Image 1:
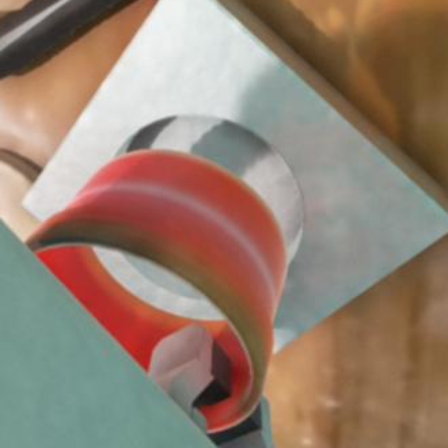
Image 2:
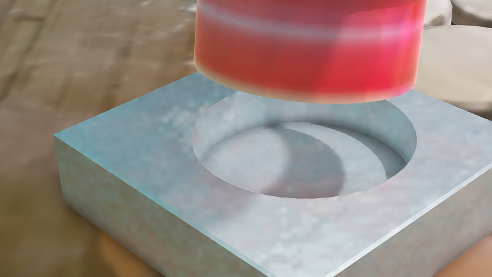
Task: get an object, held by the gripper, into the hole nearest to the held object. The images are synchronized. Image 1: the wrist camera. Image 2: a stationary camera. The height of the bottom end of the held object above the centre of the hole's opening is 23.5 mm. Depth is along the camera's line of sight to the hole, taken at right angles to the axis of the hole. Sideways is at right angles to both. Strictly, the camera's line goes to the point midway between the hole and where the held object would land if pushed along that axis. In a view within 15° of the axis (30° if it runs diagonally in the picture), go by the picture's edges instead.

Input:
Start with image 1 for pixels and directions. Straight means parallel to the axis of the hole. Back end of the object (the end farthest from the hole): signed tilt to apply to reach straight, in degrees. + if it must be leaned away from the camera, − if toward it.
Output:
-12°
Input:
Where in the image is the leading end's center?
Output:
[178, 245]
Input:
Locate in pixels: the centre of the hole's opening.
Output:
[197, 215]
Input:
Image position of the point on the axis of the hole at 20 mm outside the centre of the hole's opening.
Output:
[181, 242]
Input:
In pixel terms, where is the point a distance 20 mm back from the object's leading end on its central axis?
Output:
[153, 290]
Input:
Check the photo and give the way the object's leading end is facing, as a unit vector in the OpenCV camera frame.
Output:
[0.36, -0.60, 0.72]
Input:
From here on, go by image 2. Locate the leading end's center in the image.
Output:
[304, 67]
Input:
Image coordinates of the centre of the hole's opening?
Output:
[303, 133]
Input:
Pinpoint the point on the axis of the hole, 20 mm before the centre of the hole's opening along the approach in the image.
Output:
[303, 76]
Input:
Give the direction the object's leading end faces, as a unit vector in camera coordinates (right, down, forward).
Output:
[-0.07, 0.93, 0.36]
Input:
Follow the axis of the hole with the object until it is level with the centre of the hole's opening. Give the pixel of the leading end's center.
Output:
[303, 135]
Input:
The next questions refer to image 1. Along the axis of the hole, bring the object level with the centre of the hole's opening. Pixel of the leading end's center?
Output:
[197, 212]
